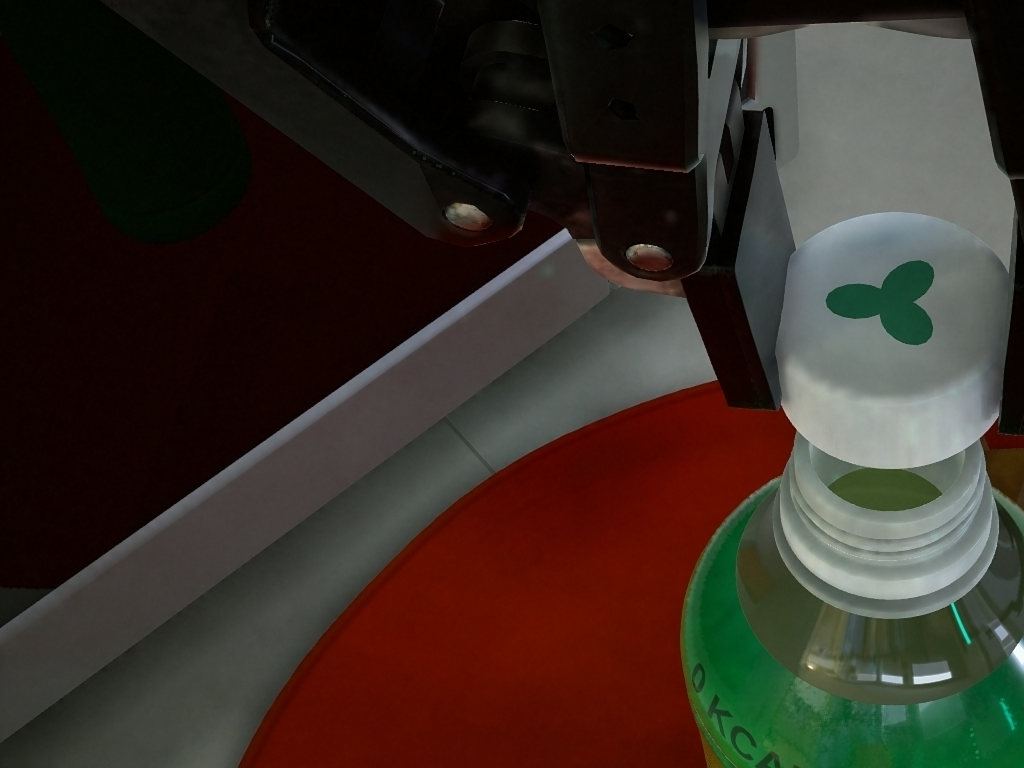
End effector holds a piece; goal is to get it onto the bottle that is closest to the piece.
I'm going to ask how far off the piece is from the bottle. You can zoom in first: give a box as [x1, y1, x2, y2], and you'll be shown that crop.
[604, 240, 1024, 660]
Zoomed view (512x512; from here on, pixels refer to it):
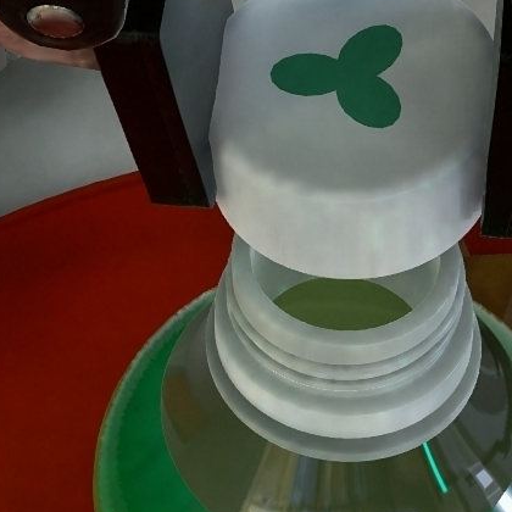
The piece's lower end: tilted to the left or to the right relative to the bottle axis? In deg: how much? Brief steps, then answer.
Lower end at [349, 162]
10 mm back along its center line: [347, 110]
If it were straight, that would be at [352, 103]
The difference has a component of 4.2 px to the left
At about 9.89 px/mm, that's 4.2 / 9.89 = 0.4 mm
Its top leans asin(0.4 / 10) = 2° that way, so its lower end points to the right
Answer: Right, 2°
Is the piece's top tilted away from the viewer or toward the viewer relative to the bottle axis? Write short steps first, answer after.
Lower end at [349, 162]
10 mm back along its center line: [347, 110]
If it were straight, that would be at [352, 103]
The difference has a component of 7.0 px toward the viewer
At about 7.26 px/mm, that's 7.0 / 7.26 = 1.0 mm
Its top leans asin(1.0 / 10) = 6° that way, so its lower end points away from the viewer
Answer: Toward
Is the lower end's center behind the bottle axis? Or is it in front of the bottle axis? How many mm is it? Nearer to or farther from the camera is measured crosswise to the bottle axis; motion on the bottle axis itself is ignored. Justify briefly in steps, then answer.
Lower end at [349, 162], bottle at [344, 251]
Gap along the axis ≈ 11.9 mm
Pushed straight on, it lands at [347, 226]
Its miss has a component of 25.4 px away from the viewer
Scale that way ≈ 7.05 px/mm
Offset = 25.4 / 7.05 = 3.6 mm
Answer: Behind, 3.6 mm
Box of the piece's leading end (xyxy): [209, 50, 497, 283]
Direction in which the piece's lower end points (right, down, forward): [0.25, 0.54, 0.80]
